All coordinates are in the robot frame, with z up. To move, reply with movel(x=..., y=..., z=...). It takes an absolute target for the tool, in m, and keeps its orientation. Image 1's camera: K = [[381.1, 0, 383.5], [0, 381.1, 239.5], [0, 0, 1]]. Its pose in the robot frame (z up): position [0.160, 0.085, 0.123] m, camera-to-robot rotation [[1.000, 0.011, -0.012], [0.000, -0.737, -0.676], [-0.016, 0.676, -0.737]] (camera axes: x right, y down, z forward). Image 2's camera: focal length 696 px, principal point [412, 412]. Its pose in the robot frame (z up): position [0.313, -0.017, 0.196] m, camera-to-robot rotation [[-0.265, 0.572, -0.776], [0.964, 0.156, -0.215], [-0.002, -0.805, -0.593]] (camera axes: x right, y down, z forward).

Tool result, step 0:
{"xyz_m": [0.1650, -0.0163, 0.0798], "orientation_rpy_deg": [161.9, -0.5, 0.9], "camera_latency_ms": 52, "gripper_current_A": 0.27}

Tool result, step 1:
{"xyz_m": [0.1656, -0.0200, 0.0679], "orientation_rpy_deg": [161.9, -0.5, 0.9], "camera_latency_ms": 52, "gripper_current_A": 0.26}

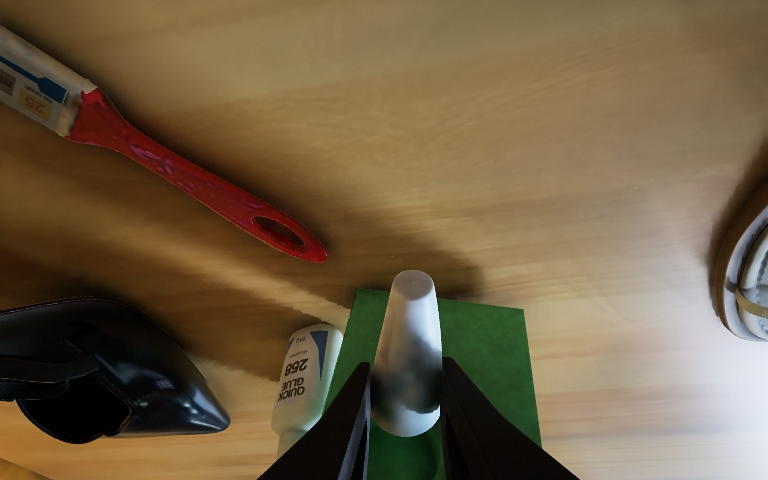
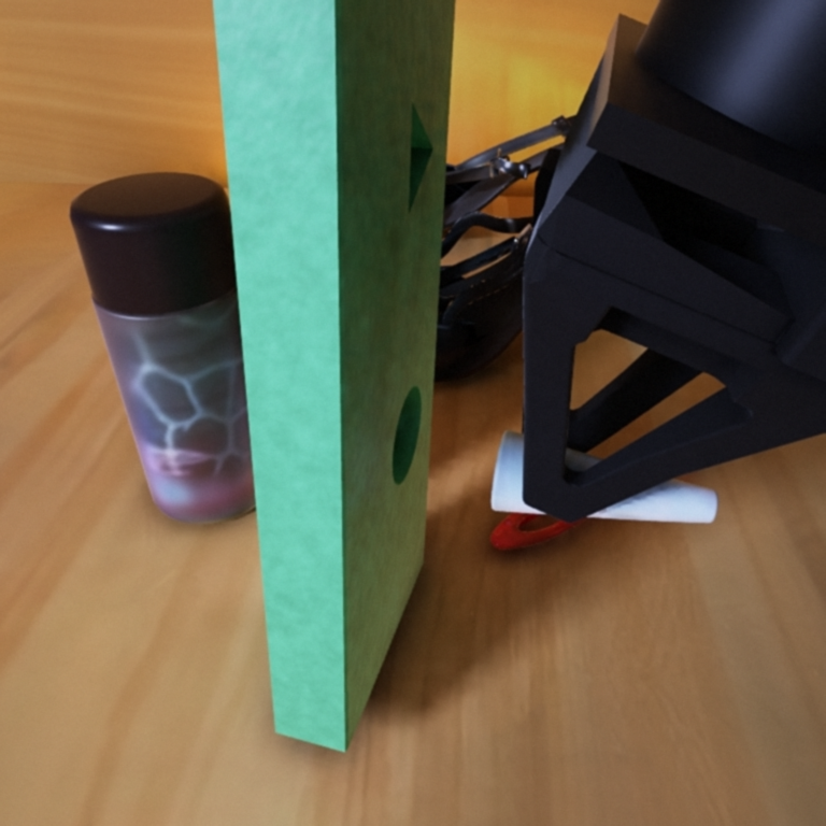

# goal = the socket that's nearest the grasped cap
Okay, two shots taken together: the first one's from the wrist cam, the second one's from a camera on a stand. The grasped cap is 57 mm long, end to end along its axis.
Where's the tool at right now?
[0.1656, -0.0200, 0.0679]
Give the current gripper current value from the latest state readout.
0.26 A
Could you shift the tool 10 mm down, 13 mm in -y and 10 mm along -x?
movel(x=0.1556, y=-0.0330, z=0.0579)
